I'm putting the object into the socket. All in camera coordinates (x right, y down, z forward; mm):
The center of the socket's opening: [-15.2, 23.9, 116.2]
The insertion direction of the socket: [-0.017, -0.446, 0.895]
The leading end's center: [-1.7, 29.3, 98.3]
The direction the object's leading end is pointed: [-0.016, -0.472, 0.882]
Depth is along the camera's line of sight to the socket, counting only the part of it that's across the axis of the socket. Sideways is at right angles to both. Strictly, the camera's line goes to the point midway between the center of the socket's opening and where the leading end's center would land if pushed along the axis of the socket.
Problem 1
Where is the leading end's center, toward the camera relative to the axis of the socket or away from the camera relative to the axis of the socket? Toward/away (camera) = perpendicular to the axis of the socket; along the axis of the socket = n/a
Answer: Toward

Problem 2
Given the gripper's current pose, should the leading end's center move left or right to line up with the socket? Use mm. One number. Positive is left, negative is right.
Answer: 13

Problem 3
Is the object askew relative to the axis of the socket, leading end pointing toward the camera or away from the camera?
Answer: Toward
